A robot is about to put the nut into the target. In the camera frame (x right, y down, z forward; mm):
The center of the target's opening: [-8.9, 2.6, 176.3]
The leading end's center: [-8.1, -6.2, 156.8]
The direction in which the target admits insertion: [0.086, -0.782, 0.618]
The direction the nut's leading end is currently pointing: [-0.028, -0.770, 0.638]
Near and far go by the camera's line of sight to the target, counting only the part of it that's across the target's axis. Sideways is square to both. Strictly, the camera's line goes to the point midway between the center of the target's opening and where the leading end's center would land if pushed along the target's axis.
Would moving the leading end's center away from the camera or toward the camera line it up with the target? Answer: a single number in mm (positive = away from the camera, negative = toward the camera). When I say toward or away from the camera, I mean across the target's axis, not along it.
+21

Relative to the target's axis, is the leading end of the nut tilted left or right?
Left

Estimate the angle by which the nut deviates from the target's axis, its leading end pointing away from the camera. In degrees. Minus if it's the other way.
+2.2
